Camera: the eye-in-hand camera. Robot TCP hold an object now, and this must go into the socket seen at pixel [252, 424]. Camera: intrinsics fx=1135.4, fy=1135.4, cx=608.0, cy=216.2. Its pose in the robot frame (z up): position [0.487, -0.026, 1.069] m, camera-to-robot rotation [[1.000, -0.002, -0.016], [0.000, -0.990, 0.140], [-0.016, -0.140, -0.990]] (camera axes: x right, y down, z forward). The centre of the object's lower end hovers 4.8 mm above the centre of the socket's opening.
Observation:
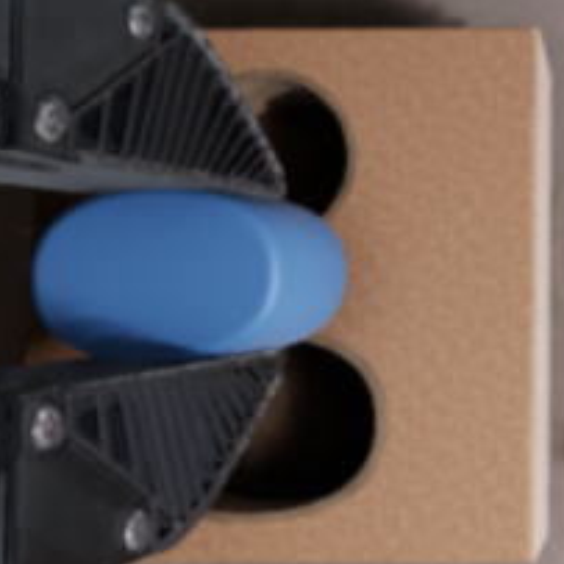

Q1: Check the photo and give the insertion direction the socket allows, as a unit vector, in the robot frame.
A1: [0.00, 0.00, -1.00]

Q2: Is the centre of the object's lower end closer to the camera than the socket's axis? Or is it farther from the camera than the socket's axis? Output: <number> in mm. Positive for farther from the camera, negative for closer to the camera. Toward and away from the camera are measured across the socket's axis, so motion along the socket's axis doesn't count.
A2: 5.0

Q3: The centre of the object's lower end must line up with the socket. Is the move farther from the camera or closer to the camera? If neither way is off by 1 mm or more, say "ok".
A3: Closer

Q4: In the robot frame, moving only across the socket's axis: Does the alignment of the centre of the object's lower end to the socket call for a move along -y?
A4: Yes

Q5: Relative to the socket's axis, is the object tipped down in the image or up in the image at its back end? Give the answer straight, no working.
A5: Down

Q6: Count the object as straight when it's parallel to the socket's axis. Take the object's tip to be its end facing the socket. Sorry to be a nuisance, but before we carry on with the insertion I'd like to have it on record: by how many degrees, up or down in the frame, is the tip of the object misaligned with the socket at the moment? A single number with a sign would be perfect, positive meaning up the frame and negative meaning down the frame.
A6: +5°

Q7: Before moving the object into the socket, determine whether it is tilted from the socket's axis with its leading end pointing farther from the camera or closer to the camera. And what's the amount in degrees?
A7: Closer, 1°

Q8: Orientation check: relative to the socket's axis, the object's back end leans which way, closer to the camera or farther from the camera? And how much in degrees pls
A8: Farther, 1°

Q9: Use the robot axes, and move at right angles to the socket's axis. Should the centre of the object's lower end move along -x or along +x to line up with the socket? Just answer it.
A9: +x

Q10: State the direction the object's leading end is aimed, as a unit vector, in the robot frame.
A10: [0.02, 0.09, -1.00]

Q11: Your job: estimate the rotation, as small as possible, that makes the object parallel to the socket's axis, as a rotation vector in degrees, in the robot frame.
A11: [-5, 1, 0]
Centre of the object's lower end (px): [233, 274]
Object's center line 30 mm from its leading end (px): [162, 274]
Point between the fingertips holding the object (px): [218, 274]
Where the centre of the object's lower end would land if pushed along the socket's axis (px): [242, 276]
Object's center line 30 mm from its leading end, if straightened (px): [166, 256]
